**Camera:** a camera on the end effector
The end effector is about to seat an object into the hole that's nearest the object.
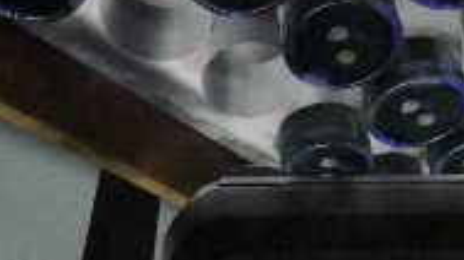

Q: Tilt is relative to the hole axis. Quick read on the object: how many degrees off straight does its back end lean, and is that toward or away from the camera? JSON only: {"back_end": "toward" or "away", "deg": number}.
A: {"back_end": "away", "deg": 4}
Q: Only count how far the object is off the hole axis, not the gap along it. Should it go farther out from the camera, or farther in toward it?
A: Farther in toward the camera, 9.8 mm.
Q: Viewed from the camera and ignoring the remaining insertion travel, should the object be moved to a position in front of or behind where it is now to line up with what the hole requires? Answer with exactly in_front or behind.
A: in_front
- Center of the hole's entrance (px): (251, 83)
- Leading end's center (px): (255, 194)
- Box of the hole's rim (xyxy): [202, 43, 302, 118]
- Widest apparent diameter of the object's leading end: 110 px
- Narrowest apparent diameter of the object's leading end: 58 px
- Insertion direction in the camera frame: [0.00, -0.76, 0.64]
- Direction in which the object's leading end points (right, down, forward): [0.01, -0.80, 0.60]
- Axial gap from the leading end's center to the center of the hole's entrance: 0.0463 m
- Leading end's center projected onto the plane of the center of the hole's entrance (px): (252, 101)
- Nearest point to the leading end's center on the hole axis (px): (254, 177)
